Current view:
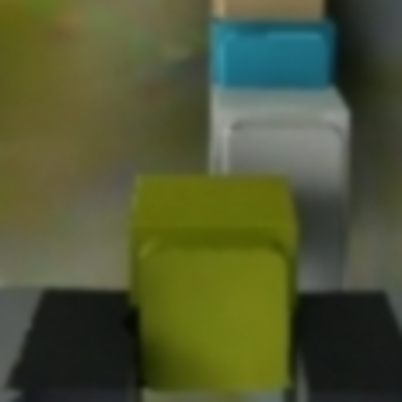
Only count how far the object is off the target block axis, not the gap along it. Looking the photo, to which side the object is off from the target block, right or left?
Left

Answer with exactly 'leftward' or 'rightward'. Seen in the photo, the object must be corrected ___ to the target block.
rightward

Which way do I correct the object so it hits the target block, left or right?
right

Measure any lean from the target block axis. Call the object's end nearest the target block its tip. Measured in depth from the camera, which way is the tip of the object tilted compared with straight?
Toward the camera

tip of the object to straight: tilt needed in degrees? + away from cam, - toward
+5°

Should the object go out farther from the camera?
Yes

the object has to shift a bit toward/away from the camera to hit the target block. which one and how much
away, 1.2 mm

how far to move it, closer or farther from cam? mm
farther, 1.2 mm
